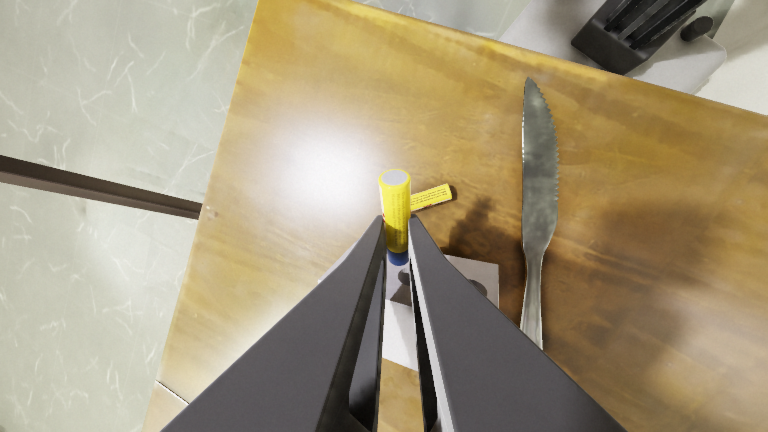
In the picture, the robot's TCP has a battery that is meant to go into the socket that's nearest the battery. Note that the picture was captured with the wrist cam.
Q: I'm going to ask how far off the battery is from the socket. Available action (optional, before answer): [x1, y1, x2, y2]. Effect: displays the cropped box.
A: [330, 180, 470, 320]
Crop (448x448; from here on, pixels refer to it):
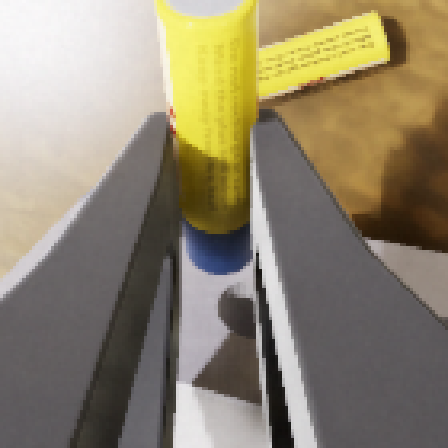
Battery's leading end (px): (221, 249)
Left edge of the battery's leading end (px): (185, 249)
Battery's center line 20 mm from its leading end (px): (215, 155)
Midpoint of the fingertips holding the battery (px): (213, 146)
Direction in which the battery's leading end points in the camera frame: [0.08, 0.70, 0.71]
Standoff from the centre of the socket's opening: 11 mm
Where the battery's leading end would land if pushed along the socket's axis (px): (223, 310)
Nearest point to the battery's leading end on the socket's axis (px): (261, 245)
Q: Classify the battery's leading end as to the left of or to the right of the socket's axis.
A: Left
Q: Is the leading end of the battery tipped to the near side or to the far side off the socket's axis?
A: Far side
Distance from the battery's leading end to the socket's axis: 6 mm
